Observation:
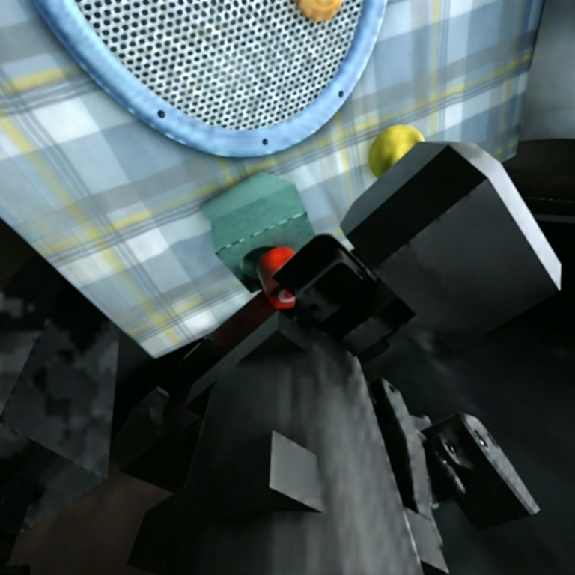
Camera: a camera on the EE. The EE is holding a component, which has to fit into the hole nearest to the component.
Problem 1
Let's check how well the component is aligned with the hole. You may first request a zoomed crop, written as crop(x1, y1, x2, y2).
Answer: crop(220, 210, 340, 330)
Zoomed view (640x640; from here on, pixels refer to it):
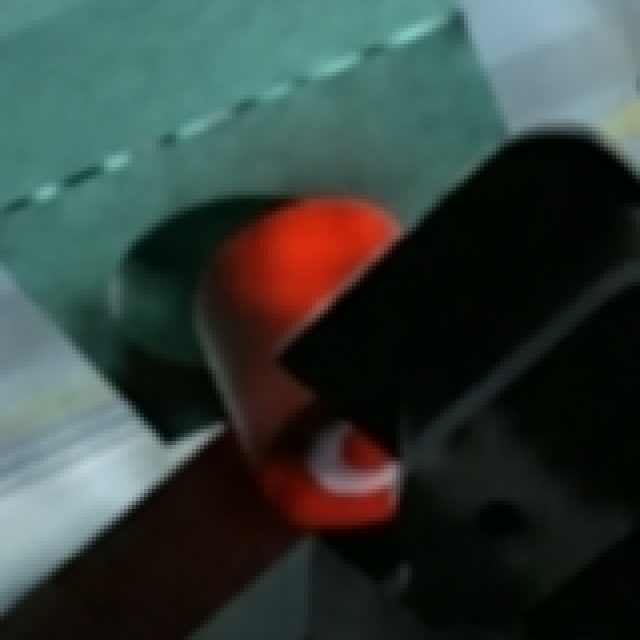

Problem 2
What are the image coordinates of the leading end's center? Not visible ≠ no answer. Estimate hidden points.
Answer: (303, 286)

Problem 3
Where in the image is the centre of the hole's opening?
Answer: (236, 285)

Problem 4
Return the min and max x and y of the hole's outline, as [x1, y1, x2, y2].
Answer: [110, 194, 357, 365]

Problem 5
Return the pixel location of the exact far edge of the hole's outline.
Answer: (257, 360)

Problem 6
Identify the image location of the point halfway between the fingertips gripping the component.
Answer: (359, 344)

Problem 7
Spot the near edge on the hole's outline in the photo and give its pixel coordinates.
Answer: (212, 199)

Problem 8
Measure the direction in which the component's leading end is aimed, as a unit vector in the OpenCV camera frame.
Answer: [-0.34, -0.72, 0.60]

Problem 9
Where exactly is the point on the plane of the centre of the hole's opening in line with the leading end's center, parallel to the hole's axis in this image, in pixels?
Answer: (299, 274)

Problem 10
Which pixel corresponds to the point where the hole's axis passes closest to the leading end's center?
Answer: (239, 297)

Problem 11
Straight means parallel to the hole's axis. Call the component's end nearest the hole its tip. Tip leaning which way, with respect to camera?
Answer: Away from the camera.

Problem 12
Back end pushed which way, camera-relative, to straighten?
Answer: Away from the camera.

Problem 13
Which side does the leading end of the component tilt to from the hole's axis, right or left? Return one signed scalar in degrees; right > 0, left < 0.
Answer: -7.5

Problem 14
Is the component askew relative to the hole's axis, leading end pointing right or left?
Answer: left
